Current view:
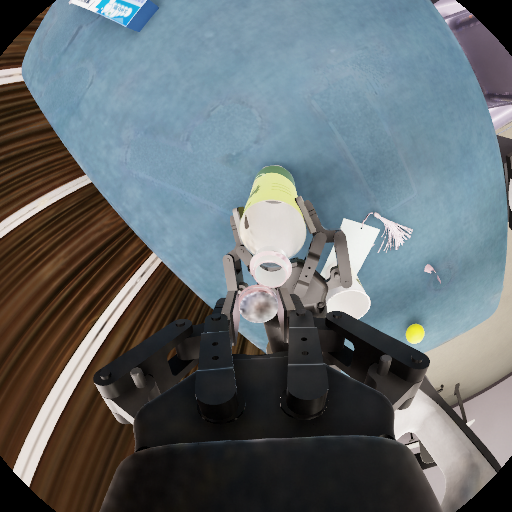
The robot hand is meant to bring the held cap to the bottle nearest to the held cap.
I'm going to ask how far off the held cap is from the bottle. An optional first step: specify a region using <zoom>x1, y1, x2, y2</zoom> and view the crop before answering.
<zoom>200, 240, 300, 340</zoom>
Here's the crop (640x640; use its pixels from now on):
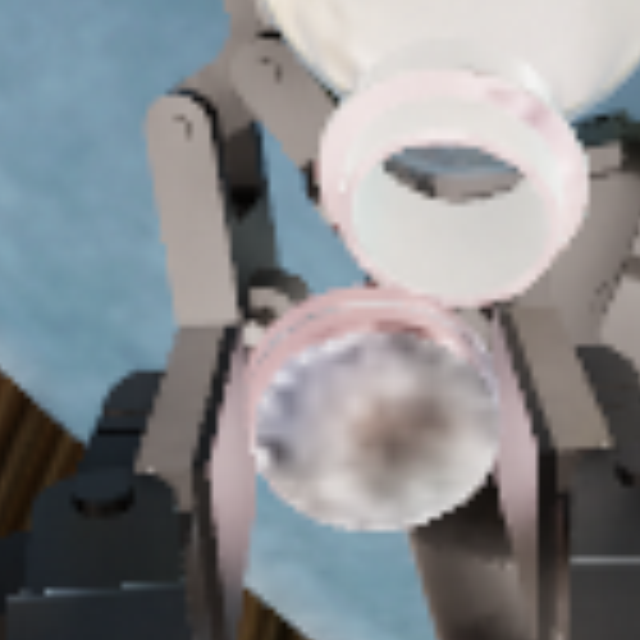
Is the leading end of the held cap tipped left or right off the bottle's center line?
left
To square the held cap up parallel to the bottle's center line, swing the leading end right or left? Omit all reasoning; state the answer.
right
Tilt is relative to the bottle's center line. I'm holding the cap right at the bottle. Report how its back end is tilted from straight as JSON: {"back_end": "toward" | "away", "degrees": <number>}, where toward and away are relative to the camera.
{"back_end": "toward", "degrees": 13}
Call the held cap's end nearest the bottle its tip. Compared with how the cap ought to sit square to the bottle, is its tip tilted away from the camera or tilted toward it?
Away from the camera
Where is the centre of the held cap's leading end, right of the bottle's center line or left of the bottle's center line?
left
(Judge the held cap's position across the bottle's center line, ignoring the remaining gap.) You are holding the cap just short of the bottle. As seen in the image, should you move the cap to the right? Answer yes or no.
Yes
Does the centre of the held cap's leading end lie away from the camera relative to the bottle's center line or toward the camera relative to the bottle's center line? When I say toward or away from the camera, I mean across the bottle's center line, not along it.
away
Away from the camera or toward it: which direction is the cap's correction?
Toward the camera.
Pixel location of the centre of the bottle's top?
[449, 223]
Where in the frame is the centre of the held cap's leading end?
[370, 393]
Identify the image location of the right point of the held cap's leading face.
[493, 406]
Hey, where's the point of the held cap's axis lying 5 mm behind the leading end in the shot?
[371, 419]
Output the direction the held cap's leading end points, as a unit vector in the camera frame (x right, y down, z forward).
[-0.01, -0.38, 0.93]
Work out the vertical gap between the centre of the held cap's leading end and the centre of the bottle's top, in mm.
10.7 mm
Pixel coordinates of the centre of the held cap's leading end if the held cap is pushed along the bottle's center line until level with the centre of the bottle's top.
[383, 330]
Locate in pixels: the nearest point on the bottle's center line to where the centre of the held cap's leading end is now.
[439, 287]
